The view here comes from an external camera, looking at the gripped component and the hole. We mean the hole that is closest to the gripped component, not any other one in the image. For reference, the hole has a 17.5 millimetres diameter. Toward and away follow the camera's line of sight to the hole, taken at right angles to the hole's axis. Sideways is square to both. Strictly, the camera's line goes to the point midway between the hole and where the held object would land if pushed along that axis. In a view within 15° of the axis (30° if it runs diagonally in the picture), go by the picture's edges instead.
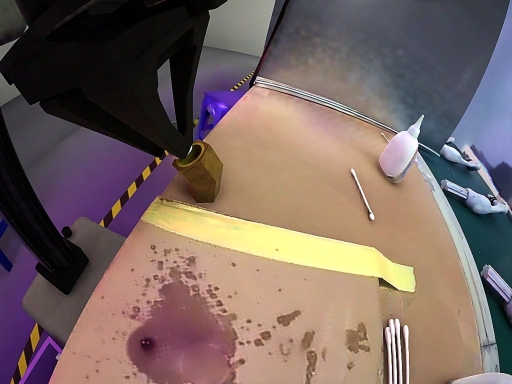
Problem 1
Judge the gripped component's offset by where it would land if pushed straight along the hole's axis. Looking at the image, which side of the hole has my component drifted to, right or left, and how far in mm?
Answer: Left, 3.2 mm
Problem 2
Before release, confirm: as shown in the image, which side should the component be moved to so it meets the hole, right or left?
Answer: Right
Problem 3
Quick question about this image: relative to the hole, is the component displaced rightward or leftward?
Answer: It's displaced leftward.
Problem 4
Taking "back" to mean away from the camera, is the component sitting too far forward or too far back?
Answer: too far back
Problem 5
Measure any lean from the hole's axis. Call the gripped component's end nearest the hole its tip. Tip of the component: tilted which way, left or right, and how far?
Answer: 10° to the left
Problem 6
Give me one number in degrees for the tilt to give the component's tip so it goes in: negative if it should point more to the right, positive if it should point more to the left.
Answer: -10°
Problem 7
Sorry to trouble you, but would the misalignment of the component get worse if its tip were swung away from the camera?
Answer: Yes
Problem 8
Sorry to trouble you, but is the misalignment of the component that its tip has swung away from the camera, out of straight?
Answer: Yes
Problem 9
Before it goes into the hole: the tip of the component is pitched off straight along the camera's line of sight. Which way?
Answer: Away from the lens
